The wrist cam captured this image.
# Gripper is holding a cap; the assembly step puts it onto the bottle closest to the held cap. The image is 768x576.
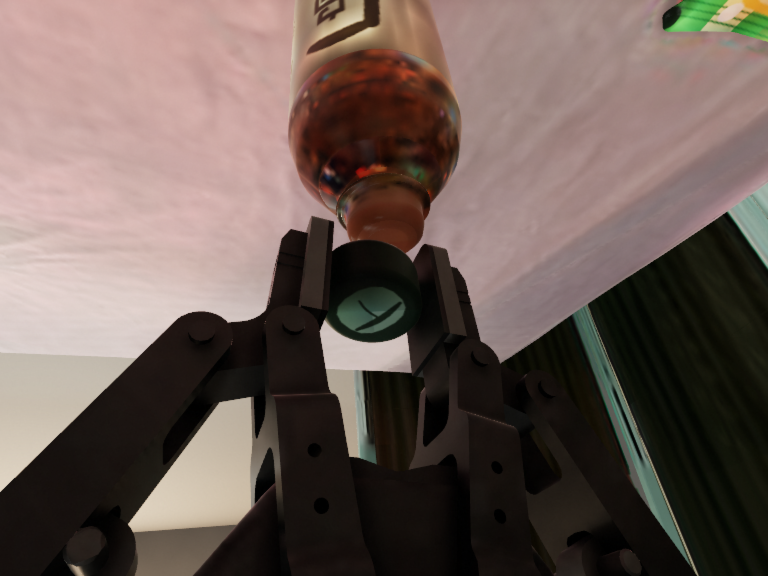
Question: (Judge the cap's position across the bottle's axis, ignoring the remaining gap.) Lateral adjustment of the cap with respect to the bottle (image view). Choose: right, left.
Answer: Right
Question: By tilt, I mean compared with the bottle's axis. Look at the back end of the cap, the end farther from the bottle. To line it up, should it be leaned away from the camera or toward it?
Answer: Away
